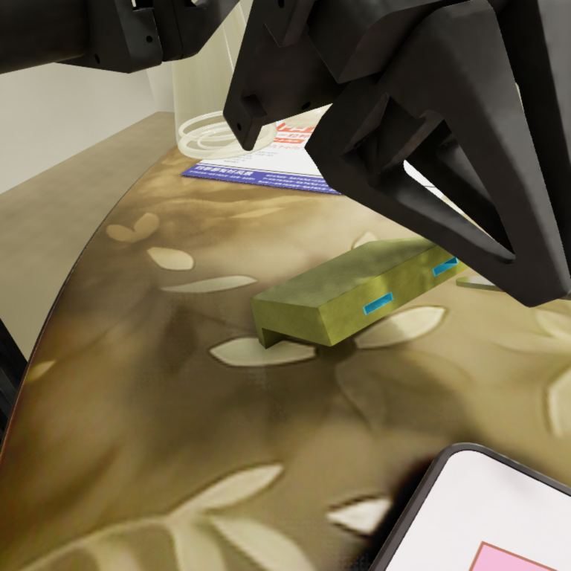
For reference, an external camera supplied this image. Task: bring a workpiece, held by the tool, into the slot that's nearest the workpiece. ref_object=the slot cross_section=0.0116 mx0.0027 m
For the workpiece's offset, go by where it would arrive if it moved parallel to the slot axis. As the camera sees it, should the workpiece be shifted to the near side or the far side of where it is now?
the near side
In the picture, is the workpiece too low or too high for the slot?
It's too low in the picture.
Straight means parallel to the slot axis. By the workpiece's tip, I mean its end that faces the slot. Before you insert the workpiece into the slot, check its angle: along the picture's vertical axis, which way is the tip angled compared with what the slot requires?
Up
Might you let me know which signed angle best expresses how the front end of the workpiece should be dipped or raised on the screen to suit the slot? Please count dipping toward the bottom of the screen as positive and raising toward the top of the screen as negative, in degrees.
+4°
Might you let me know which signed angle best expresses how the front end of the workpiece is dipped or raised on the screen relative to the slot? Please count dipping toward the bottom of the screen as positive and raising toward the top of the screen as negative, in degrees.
-4°
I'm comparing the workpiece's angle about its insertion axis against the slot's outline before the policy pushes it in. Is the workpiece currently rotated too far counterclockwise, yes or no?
No.
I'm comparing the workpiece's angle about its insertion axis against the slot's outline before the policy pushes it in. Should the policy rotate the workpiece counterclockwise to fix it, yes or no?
Yes.
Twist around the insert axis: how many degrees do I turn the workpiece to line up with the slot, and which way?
12°, counterclockwise
